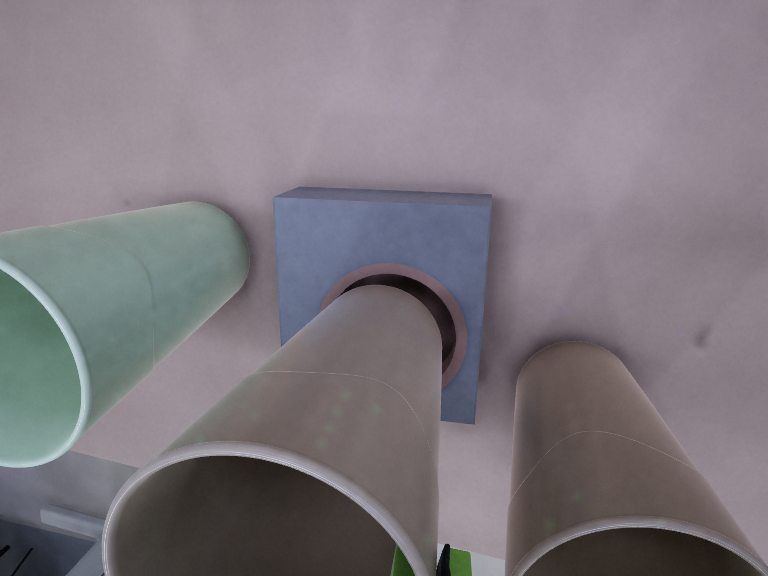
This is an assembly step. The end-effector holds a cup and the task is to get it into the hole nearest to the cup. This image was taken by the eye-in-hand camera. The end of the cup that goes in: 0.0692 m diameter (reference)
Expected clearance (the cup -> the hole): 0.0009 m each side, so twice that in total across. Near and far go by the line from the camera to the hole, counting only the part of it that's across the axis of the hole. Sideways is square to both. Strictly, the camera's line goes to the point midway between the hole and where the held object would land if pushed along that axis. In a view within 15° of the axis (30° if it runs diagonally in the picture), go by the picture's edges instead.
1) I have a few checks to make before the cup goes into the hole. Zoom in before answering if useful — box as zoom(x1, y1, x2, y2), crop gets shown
zoom(120, 126, 570, 576)
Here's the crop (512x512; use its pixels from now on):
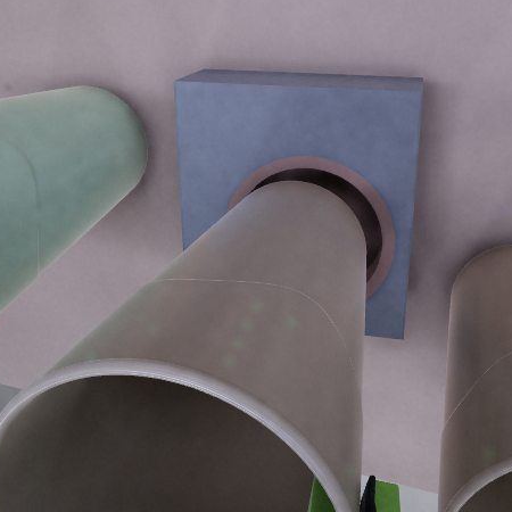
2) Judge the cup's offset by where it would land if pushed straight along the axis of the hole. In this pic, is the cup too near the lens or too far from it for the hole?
Too far
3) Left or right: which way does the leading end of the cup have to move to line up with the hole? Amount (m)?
0.0034 m right
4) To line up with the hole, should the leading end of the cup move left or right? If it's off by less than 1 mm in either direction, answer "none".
Right
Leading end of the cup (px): (296, 246)
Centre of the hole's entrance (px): (307, 239)
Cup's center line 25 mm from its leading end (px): (285, 269)
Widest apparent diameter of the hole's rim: 148 px
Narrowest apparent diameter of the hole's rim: 133 px
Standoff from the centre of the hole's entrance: 0.0053 m
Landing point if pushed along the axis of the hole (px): (298, 241)
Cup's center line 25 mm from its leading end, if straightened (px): (284, 270)
